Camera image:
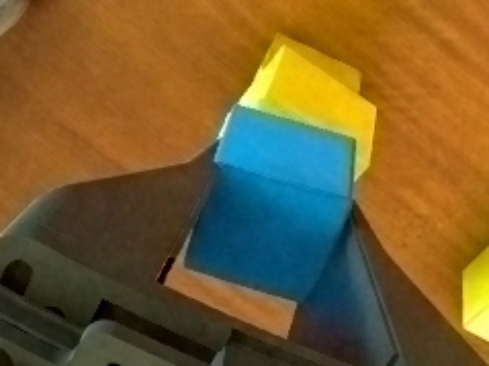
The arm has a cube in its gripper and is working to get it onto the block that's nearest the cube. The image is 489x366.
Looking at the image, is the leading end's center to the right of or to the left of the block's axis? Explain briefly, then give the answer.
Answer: Leading end at (279, 170), block at (283, 170)
Gap along the axis ≈ 2.9 mm
Pushed straight on, it lands at (281, 163)
Its miss has a component of 3.9 px to the left
Scale that way ≈ 4.17 px/mm
Offset = 3.9 / 4.17 = 0.9 mm
Final answer: left
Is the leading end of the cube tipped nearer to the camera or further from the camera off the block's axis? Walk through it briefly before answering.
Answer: Leading end at (279, 170)
20 mm back along its center line: (268, 214)
If it were straight, that would be at (262, 221)
The difference has a component of 7.6 px nearer to the camera
At about 3.57 px/mm, that's 7.6 / 3.57 = 2.1 mm
Its rear end leans asin(2.1 / 20) = 6° that way, so its leading end points further from the camera
Final answer: further
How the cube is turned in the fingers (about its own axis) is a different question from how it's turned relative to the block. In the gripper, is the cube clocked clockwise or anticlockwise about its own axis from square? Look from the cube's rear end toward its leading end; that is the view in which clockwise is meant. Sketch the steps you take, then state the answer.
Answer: Across its leading end, its midline runs from (219, 152) to (339, 187)
Square in the fingers, that would run from (222, 143) to (335, 196)
So it's rolled about 10° anticlockwise
Final answer: anticlockwise
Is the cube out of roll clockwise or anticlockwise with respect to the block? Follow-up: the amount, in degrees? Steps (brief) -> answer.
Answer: Across its leading end, its midline runs from (219, 152) to (339, 187)
Matched to the block, that would run from (227, 136) to (330, 203)
So it's rolled about 19° anticlockwise
Final answer: 19° anticlockwise
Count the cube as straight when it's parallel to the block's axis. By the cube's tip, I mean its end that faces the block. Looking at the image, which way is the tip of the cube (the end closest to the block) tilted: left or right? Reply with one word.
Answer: left
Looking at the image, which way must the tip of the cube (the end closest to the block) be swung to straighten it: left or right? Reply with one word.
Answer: right
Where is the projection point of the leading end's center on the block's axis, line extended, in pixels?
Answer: (281, 177)
